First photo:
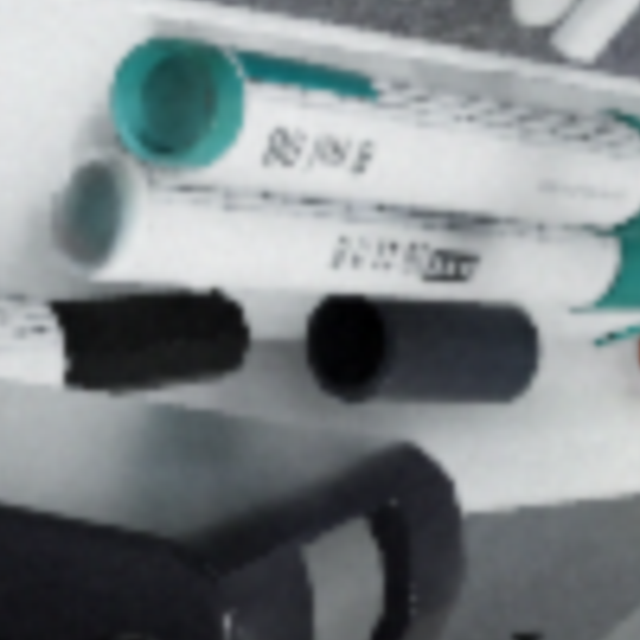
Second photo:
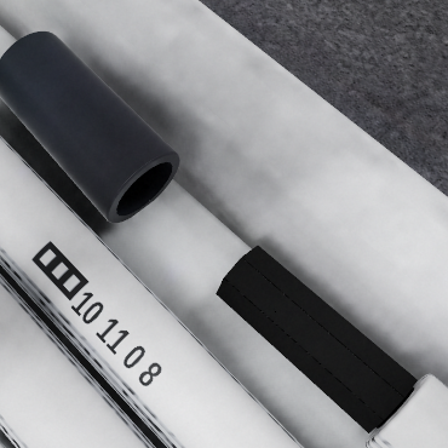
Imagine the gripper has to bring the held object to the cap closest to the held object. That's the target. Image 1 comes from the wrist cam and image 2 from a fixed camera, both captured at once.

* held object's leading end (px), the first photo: [216, 334]
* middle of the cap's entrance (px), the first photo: [351, 340]
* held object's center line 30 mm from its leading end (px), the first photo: [69, 350]
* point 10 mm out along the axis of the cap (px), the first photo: [309, 337]
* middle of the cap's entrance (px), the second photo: [143, 188]
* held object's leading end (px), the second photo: [239, 271]
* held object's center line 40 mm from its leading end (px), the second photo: [403, 415]
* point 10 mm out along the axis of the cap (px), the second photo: [175, 222]
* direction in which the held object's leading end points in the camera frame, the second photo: [-0.69, -0.63, 0.35]
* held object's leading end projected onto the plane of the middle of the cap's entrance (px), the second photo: [157, 184]
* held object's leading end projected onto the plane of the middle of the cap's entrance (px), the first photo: [328, 342]
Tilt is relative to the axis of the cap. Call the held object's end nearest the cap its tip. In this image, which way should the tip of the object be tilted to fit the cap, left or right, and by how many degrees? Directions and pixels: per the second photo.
Right, 5 degrees
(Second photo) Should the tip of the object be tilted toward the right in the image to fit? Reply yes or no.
yes
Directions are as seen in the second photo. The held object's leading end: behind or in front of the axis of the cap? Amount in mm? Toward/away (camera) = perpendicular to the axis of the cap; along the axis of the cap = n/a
behind, 4.3 mm
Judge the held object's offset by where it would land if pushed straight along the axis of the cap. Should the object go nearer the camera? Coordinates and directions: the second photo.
Yes
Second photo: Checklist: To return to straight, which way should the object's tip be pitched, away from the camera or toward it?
The tip should be pitched 6° toward the camera.
